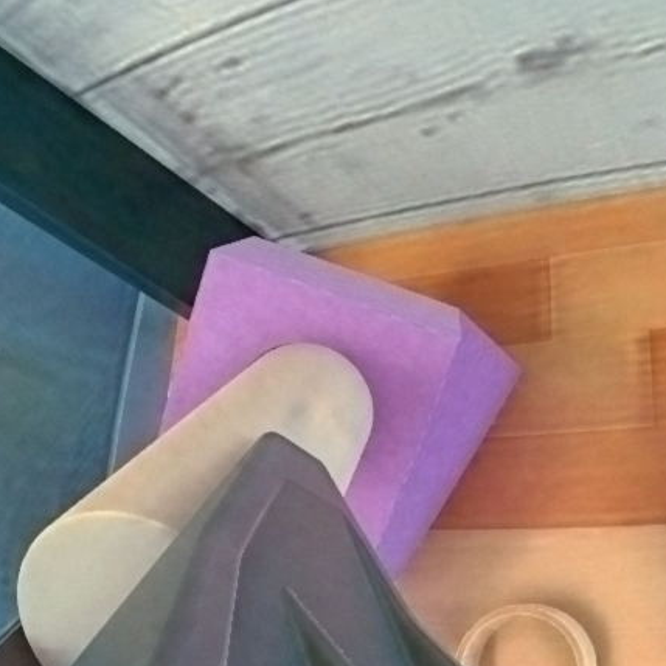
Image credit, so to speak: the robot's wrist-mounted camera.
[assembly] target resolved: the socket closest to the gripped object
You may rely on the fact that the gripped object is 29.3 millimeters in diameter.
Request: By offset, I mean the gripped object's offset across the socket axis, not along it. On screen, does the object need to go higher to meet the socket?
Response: No

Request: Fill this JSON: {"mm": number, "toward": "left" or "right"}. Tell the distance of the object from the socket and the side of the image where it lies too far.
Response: {"mm": 1.3, "toward": "right"}

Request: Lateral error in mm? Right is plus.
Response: 1.3 mm
